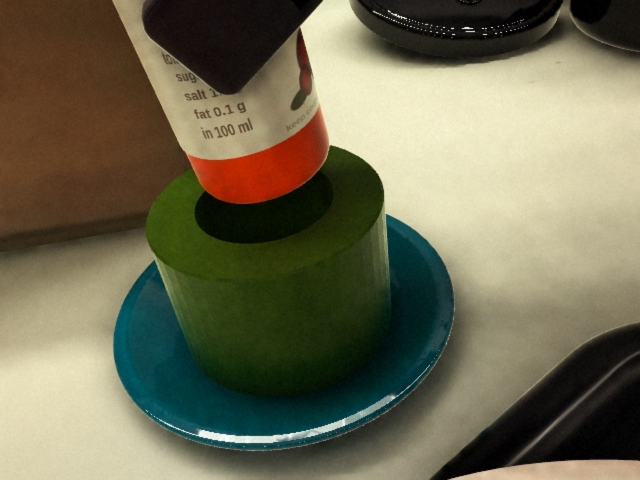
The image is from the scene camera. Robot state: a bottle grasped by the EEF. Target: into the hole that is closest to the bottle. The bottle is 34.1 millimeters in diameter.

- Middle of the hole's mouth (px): (264, 199)
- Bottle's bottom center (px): (266, 167)
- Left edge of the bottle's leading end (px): (205, 186)
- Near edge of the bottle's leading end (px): (275, 203)
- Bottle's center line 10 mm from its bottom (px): (254, 132)
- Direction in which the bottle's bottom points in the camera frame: [0.24, 0.73, 0.64]
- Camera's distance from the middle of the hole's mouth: 15.2 cm
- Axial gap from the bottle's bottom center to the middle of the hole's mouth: 8.7 mm
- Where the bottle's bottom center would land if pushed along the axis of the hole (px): (272, 195)
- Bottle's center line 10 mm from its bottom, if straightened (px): (259, 131)

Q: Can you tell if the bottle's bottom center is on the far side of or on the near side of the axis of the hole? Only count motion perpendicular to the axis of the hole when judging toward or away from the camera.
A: Far side

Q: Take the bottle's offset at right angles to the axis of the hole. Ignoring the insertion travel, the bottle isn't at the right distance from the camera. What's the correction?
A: Bring it closer to the camera.

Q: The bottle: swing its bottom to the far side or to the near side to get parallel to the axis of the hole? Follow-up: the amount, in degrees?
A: 1° to the near side

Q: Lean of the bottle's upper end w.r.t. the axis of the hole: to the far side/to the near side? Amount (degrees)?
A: 1° to the near side

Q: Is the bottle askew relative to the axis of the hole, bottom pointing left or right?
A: Right

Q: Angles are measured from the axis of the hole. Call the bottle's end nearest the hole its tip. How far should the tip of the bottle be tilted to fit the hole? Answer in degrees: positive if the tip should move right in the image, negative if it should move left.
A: -7°

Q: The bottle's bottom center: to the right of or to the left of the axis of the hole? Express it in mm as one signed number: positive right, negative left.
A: 2.4
